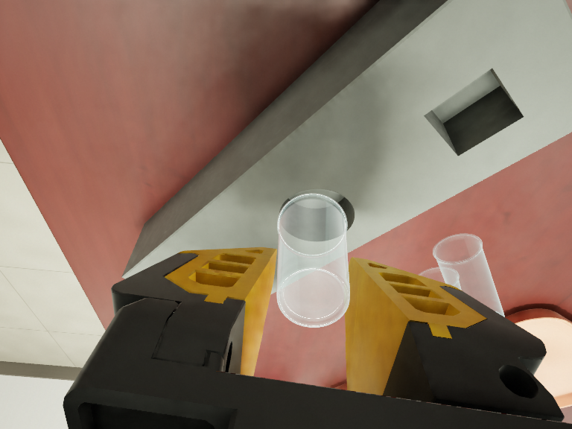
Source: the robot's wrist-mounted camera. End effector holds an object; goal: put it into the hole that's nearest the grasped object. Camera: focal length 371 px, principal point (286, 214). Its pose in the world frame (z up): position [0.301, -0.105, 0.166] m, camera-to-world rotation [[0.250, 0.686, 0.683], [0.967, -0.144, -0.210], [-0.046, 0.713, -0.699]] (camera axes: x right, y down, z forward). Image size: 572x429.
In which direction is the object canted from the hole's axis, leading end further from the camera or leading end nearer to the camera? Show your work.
If it were straight, the object would be seen about 47° from end-on
It's seen about 25° from end-on
Its rear end leans 47 - 25 = 22° nearer to the camera, so its leading end points further from the camera
So: further
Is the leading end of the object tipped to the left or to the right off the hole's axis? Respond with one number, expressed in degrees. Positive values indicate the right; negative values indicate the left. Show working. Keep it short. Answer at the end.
Leading end at (312, 225)
50 mm back along its center line: (313, 289)
If it were straight, that would be at (312, 327)
The difference has a component of 1.2 px to the right
At about 2.89 px/mm, that's 1.2 / 2.89 = 0.4 mm
Its rear end leans asin(0.4 / 50) = 0° that way
So: 0
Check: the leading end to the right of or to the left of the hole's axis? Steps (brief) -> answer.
Leading end at (312, 225), hole at (316, 217)
Gap along the axis ≈ 6.9 mm
Pushed straight in, it lands at (311, 215)
Its miss has a component of 4.6 px to the left
Scale that way ≈ 2.14 px/mm
Offset = 4.6 / 2.14 = 2.1 mm
So: left
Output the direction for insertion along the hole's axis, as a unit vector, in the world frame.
[0.00, 0.00, -1.00]
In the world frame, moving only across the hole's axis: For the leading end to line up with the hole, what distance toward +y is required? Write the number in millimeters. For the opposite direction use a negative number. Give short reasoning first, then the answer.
Move to the right ≈ 2.1 mm, along [0.19, 0.98, 0.00]
Move further from the camera ≈ 1.5 mm, along [0.98, -0.19, 0.00]
y: 2.1 × 0.98 + 1.5 × -0.19 = 1.8 mm
So: 1.8
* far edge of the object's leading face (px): (312, 256)
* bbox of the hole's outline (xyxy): [278, 189, 354, 241]
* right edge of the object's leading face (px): (347, 225)
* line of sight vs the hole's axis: 46 degrees
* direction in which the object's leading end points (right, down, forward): [0.06, -0.39, 0.92]
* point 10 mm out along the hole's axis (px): (316, 233)
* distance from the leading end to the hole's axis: 2.6 mm
